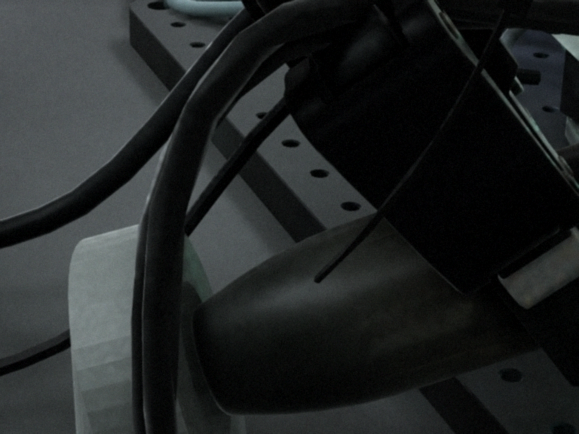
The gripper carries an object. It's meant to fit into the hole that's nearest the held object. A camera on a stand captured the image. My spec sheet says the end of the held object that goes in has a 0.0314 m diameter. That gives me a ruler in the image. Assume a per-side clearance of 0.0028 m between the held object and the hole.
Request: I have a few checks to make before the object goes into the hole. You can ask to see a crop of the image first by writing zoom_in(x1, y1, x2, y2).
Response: zoom_in(100, 84, 450, 434)
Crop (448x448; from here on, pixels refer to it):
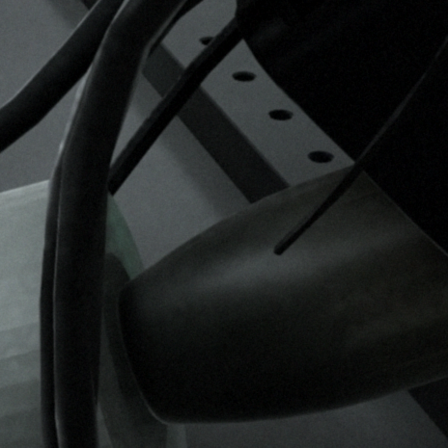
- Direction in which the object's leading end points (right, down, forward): [-0.94, 0.32, 0.11]

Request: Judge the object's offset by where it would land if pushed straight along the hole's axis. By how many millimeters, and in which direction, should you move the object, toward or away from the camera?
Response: 2.6 mm away from the camera

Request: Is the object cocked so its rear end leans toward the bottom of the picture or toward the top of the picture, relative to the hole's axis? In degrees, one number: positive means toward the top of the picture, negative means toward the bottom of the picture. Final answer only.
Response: +4

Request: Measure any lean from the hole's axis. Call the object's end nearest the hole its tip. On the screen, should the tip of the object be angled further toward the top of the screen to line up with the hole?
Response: Yes
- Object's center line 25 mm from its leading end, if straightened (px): (279, 321)
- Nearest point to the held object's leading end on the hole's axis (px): (141, 353)
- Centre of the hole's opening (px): (134, 355)
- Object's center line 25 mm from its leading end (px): (276, 311)

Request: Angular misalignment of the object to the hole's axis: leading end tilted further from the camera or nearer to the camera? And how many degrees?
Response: 0°
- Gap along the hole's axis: 1.2 mm
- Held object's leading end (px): (139, 357)
